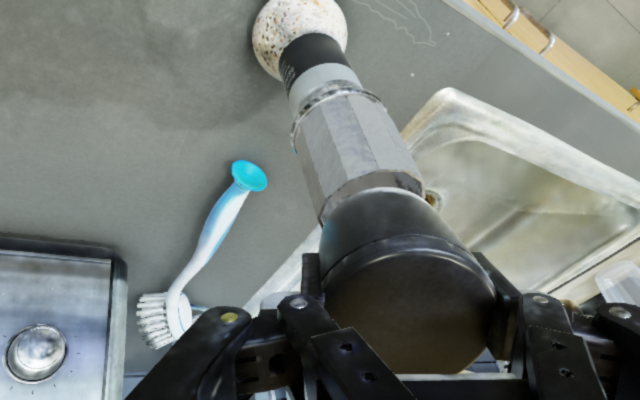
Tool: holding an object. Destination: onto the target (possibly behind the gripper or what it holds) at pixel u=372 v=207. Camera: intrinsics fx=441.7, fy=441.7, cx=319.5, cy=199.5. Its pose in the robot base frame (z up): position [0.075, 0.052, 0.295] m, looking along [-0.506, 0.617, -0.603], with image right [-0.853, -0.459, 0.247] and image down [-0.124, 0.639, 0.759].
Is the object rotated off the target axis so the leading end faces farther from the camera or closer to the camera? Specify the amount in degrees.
farther, 27°
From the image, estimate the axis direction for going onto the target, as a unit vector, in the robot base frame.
[0.00, 0.00, -1.00]
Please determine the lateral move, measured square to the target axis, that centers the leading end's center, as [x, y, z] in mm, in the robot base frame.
[-0.8, -2.2, 0.0]
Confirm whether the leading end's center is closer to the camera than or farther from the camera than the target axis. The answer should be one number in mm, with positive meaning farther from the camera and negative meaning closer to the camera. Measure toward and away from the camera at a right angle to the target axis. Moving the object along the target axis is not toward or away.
1.0
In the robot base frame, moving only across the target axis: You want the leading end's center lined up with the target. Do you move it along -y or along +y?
-y
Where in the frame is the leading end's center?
(380, 240)
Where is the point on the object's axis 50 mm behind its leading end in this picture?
(403, 325)
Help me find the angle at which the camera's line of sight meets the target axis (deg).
56°
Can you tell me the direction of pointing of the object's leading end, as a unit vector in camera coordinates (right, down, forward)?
[-0.02, -0.45, 0.89]
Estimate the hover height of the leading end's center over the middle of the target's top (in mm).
15.9 mm
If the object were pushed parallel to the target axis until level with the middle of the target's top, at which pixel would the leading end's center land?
(368, 210)
